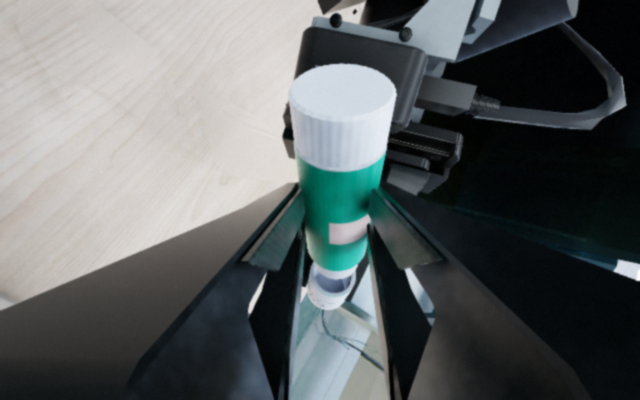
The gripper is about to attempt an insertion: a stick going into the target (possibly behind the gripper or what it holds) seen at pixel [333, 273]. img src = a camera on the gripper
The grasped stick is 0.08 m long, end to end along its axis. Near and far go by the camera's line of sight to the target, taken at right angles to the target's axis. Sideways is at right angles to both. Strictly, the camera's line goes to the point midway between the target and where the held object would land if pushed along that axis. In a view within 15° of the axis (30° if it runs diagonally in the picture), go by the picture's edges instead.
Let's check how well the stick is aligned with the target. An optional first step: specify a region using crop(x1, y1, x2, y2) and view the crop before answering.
crop(200, 130, 420, 350)
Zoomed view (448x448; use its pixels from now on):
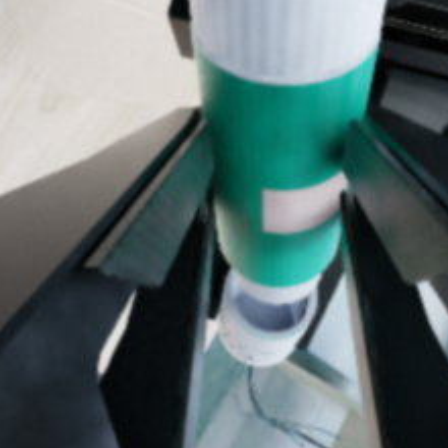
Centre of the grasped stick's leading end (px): (277,260)
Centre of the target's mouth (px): (271,291)
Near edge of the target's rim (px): (257,329)
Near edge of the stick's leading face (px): (261,301)
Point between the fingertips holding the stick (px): (278,146)
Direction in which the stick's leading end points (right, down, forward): [0.03, 0.63, 0.78]
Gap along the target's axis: 27.3 mm
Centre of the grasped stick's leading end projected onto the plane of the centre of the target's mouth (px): (262,301)
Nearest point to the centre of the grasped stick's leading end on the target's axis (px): (288,248)

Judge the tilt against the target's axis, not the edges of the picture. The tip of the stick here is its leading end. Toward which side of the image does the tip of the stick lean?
Right

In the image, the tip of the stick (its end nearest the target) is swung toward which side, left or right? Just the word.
right

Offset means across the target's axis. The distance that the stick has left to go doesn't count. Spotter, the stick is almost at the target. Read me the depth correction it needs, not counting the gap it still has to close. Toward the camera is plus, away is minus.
-3.6 mm

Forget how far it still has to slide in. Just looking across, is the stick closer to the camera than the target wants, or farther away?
closer

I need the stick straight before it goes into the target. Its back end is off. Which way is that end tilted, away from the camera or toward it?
Away from the camera.

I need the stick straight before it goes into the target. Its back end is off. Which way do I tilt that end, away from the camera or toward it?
Toward the camera.
